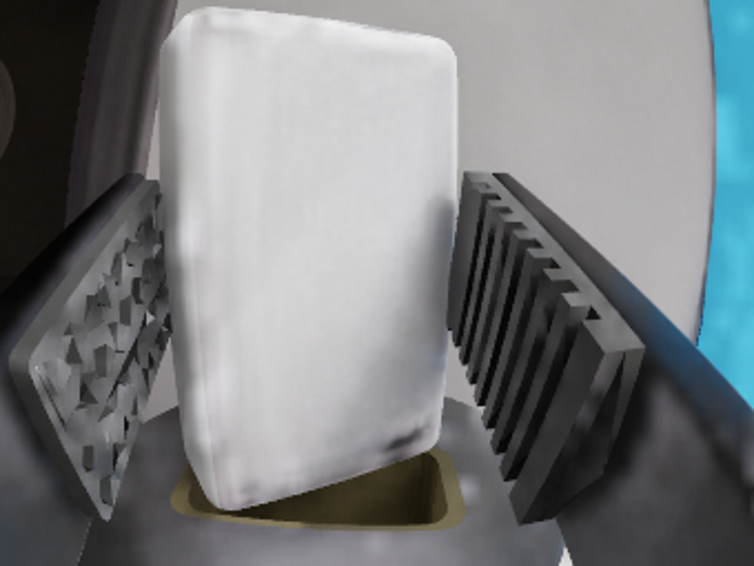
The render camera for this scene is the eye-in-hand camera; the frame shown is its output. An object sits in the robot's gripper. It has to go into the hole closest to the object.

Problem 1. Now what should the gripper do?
Roll the object 32.6 degrees clockwise, as seen from its rear end. Then push it straight in.
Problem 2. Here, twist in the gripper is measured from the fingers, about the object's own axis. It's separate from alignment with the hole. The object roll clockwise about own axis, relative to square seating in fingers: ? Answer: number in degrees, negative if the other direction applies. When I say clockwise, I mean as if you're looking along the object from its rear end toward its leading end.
-25.7
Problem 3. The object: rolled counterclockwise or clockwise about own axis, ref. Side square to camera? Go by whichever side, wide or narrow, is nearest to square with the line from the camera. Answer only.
Counterclockwise
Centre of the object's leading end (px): (317, 462)
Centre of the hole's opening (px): (318, 483)
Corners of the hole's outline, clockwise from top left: (214, 442), (436, 450), (450, 523), (179, 508)
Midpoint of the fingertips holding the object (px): (317, 249)
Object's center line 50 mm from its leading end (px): (315, 163)
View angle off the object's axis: 52.9 degrees
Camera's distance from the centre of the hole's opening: 9.1 cm
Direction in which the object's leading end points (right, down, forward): [0.00, 0.99, 0.15]
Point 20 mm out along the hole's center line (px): (315, 387)
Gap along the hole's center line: 5.3 mm
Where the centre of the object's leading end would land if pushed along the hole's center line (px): (317, 485)
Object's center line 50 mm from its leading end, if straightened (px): (310, 163)
